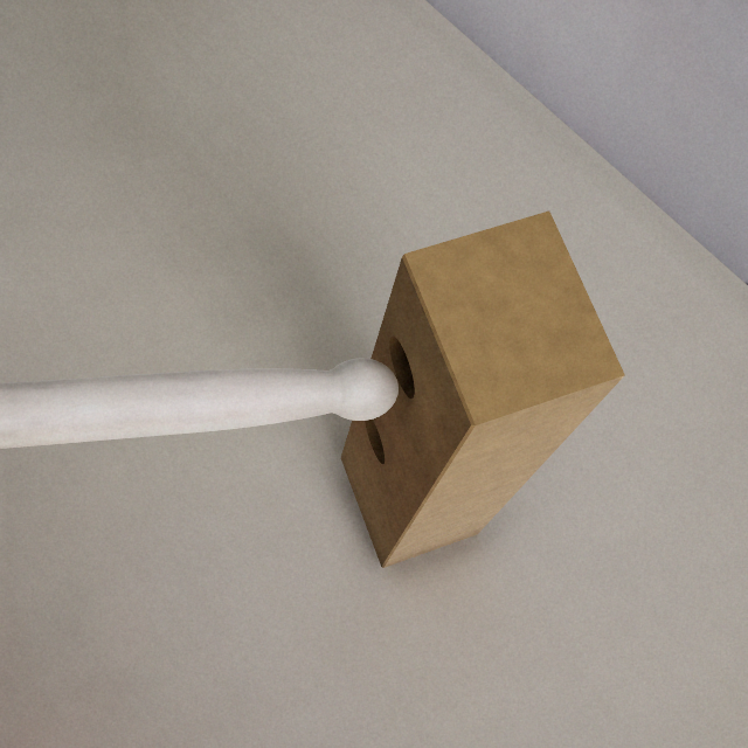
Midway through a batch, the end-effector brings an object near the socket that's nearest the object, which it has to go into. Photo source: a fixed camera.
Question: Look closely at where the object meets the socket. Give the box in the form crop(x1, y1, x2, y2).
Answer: crop(220, 250, 500, 530)
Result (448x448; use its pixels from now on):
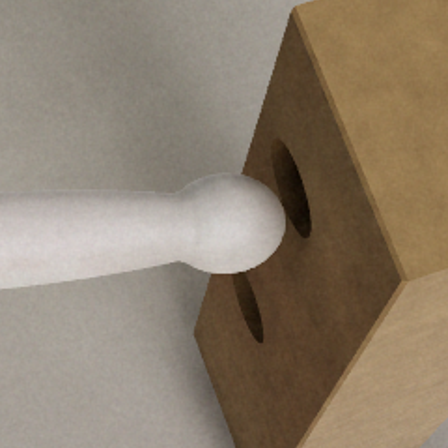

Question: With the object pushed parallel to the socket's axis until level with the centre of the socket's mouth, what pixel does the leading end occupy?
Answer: (294, 215)

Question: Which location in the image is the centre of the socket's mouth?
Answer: (290, 188)

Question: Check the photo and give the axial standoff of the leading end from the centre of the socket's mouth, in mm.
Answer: 2 mm

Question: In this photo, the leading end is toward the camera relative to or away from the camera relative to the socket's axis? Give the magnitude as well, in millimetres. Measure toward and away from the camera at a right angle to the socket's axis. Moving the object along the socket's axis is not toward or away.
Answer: Away, 3 mm

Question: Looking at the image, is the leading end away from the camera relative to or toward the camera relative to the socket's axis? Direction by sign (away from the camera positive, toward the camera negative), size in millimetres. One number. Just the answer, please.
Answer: 3

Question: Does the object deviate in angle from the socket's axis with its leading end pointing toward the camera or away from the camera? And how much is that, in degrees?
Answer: Away, 7.9°

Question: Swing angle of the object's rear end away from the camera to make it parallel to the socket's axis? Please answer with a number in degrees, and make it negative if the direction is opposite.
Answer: 7.9

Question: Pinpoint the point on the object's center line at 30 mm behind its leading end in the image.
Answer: (93, 233)

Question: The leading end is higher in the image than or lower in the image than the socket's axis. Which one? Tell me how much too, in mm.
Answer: Lower, 4 mm

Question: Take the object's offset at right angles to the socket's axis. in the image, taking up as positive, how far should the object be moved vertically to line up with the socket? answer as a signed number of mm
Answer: +4 mm

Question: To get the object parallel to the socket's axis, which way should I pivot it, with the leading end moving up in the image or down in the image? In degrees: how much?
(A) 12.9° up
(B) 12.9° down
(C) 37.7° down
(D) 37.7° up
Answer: A

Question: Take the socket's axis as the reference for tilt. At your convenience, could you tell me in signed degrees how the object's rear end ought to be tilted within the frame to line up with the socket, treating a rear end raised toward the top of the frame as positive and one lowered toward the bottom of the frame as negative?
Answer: -12.9°

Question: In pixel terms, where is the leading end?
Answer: (282, 219)

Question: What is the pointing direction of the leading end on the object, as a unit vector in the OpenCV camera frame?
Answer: [0.94, -0.06, 0.34]

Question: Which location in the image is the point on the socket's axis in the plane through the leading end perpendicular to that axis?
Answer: (279, 191)
